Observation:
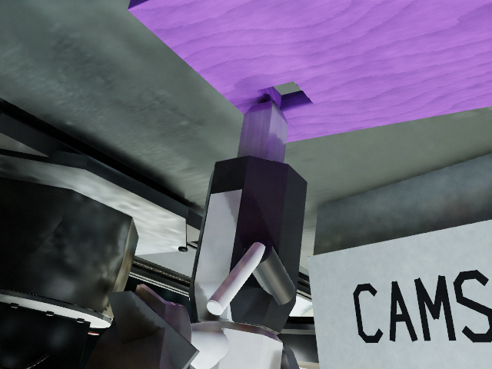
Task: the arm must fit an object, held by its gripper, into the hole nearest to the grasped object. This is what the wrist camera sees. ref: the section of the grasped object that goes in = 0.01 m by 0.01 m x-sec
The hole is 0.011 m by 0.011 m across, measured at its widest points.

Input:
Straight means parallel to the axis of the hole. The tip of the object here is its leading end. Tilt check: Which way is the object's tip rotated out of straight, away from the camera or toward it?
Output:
The tip is rotated 2° away from the camera.
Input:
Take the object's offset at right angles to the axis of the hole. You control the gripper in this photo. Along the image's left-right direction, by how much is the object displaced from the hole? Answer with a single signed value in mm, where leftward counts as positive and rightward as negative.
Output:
+5 mm
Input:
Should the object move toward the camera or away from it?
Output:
toward
